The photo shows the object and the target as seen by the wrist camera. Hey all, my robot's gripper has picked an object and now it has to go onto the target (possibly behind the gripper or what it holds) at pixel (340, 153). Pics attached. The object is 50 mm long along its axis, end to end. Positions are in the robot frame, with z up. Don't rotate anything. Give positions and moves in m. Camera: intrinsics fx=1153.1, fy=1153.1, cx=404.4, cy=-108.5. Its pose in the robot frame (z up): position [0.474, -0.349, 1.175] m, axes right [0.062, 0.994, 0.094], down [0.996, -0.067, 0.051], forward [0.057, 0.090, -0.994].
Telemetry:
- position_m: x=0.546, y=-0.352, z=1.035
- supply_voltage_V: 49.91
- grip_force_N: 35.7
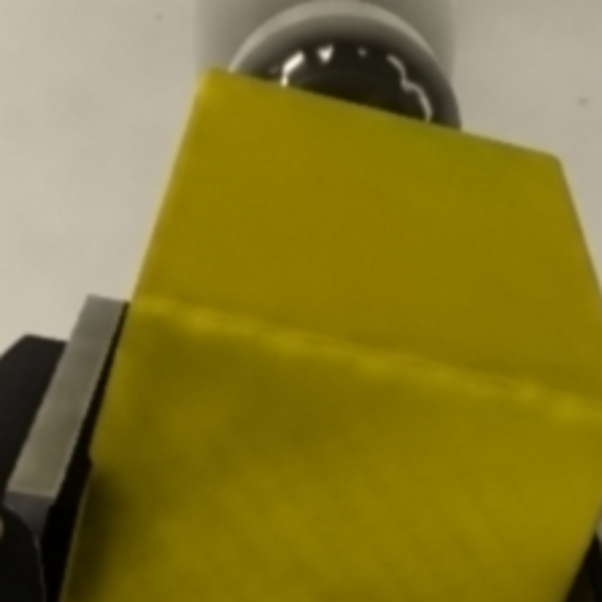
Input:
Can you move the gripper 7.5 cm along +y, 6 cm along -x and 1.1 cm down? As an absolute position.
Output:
x=0.486, y=-0.277, z=1.024

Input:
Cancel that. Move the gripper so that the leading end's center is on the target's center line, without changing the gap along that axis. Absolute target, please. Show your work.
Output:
Now at x=0.546, y=-0.352, z=1.035
Move by x=-0.007, y=0.002, z=0.000
x: 0.546 - 0.007 = 0.539
y: -0.352 + 0.002 = -0.350
z: 1.035 + 0.000 = 1.035
Final answer: x=0.539, y=-0.350, z=1.035
